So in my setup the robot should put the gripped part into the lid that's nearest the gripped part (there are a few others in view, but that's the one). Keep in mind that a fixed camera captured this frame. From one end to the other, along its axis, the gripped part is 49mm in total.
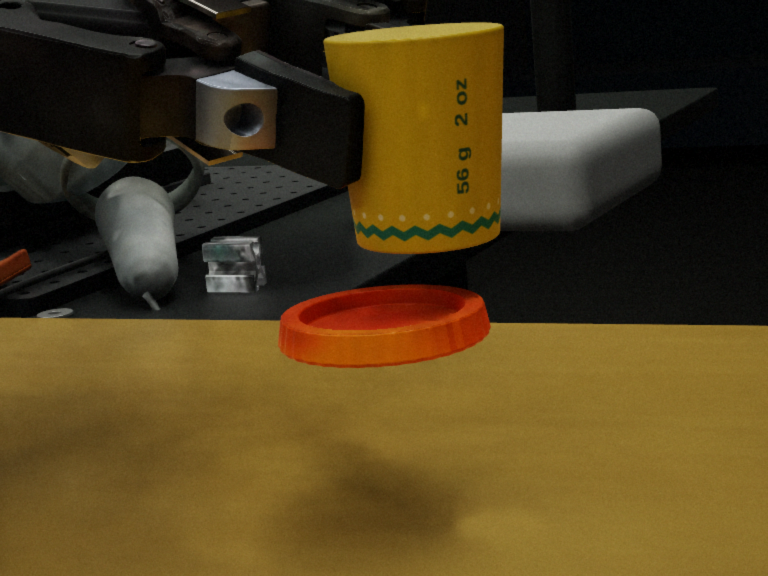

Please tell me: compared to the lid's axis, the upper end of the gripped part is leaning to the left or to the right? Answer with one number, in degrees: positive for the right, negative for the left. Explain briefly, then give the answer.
Leading end at (428, 237)
30 mm back along its center line: (419, 113)
If it were straight, that would be at (418, 112)
The difference has a component of 0.8 px to the right
At about 4.25 px/mm, that's 0.8 / 4.25 = 0.2 mm
Its upper end leans asin(0.2 / 30) = 0° that way
Answer: 0
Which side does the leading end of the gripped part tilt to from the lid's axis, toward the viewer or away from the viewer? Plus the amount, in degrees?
2° away
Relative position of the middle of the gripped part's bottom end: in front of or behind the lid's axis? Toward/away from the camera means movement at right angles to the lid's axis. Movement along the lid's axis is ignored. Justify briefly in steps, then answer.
Leading end at (428, 237), lid at (381, 307)
Gap along the axis ≈ 13.7 mm
Pushed straight in, it lands at (433, 293)
Its miss has a component of 10.4 px away from the viewer
Scale that way ≈ 0.96 px/mm
Offset = 10.4 / 0.96 = 10.8 mm
Answer: behind
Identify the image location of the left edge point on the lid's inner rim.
(298, 315)
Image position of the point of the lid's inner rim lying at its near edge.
(381, 328)
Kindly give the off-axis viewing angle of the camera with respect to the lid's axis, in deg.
77
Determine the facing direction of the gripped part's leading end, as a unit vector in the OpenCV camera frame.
[0.08, 0.97, 0.25]
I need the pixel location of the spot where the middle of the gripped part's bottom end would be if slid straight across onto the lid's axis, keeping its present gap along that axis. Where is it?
(376, 250)
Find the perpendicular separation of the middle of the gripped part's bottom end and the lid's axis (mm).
16.6
